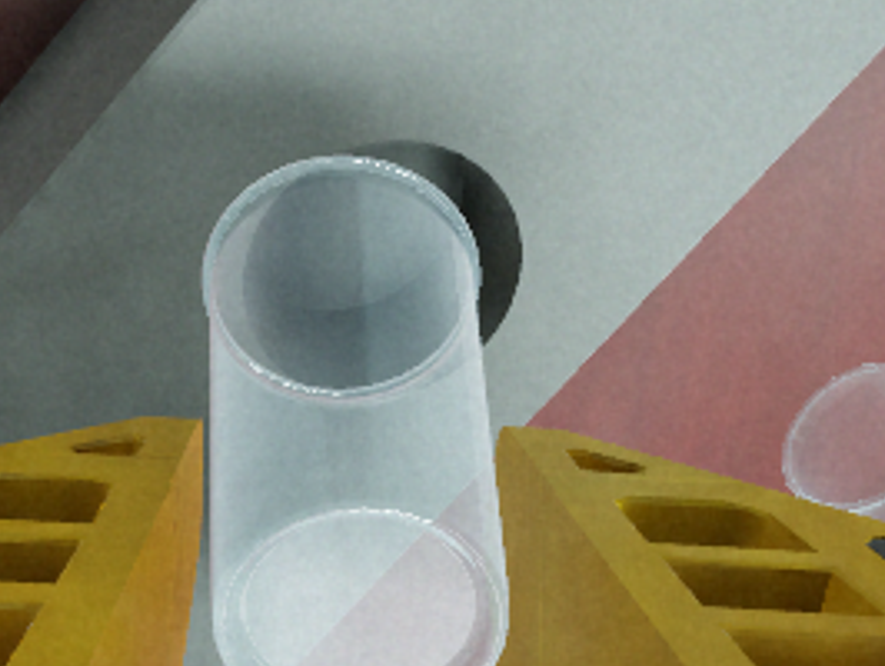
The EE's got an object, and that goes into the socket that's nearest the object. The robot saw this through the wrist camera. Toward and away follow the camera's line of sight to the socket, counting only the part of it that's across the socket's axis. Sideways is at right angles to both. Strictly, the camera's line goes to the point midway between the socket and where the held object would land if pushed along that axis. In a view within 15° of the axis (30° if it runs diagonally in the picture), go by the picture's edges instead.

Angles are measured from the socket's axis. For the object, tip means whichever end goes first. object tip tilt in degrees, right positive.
11.2

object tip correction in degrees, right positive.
-11.2

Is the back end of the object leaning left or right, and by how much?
Left, 11.2°

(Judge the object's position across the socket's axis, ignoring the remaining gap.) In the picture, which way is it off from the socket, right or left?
left

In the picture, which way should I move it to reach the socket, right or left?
right

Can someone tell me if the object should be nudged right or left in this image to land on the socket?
It should be nudged right.

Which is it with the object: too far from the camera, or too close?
Too close to the camera, 7.6 mm.

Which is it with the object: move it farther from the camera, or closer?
Move it farther from the camera, 7.6 mm.
